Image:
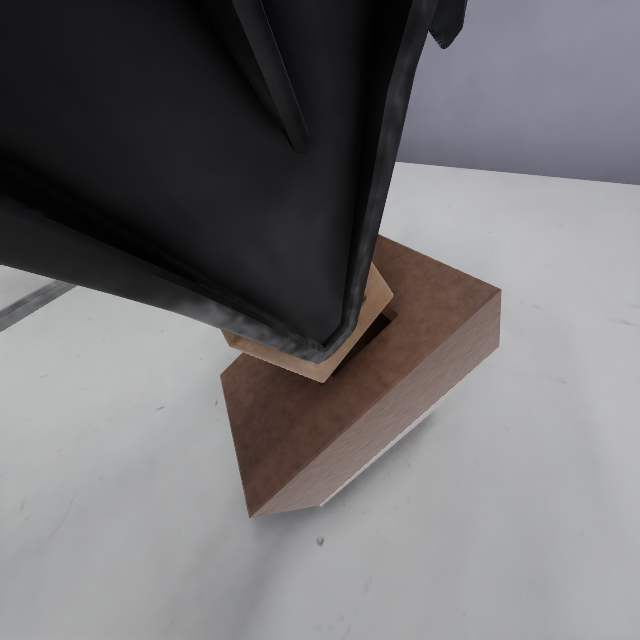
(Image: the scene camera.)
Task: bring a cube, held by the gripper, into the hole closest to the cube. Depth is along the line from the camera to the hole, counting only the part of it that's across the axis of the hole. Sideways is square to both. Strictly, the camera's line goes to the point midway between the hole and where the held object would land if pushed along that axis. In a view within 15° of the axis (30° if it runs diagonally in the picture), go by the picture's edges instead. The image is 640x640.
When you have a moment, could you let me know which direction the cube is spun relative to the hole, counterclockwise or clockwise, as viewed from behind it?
Counterclockwise
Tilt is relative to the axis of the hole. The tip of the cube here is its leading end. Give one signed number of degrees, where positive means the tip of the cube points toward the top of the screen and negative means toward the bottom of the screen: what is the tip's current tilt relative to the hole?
3.1
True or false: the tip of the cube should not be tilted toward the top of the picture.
True
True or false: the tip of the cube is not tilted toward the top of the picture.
False
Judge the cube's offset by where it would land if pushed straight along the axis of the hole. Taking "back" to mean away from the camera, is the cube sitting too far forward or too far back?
too far forward
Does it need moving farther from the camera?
Yes.
